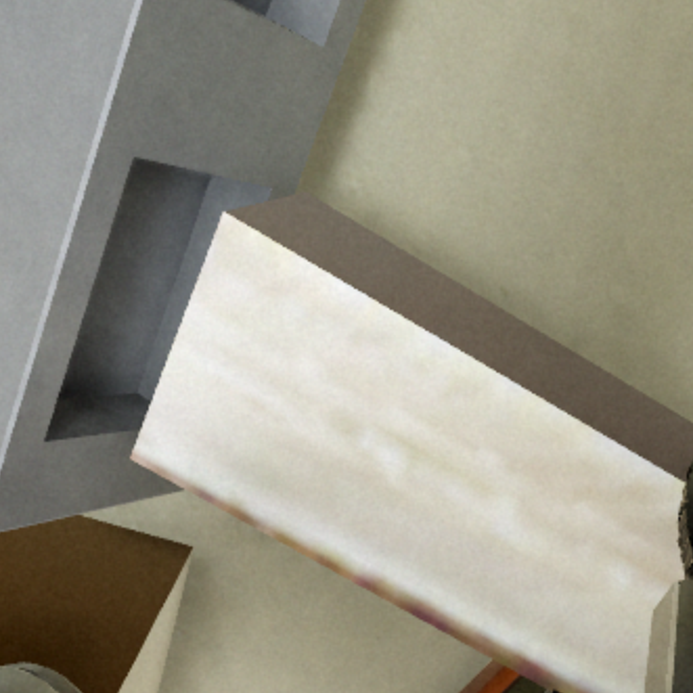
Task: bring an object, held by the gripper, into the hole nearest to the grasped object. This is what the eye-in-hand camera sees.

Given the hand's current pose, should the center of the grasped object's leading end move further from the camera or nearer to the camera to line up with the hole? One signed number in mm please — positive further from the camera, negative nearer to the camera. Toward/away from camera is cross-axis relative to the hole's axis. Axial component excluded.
-2
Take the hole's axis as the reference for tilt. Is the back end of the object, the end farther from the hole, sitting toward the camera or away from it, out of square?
Away from it
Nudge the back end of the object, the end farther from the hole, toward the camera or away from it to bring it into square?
Toward the camera
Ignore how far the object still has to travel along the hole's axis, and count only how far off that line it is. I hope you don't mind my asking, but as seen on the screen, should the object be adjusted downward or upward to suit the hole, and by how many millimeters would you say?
Downward, 3 mm
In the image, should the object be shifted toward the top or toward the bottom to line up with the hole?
Toward the bottom
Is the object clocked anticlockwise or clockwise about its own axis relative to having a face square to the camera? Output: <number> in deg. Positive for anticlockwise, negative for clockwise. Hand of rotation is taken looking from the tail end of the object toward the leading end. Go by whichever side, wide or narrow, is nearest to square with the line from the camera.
22
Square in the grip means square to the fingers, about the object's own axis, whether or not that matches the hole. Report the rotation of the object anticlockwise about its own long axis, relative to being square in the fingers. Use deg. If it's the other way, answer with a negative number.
-1
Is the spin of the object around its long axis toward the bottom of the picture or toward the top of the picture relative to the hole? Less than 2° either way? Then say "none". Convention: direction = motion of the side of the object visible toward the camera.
Down
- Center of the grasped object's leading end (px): (220, 321)
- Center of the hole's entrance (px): (164, 308)
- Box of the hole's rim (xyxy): [43, 156, 272, 441]
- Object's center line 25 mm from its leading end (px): (347, 393)
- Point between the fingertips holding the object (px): (664, 564)
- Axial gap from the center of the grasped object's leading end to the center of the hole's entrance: 9 mm
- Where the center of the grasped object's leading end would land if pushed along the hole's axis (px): (177, 295)
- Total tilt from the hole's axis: 14°
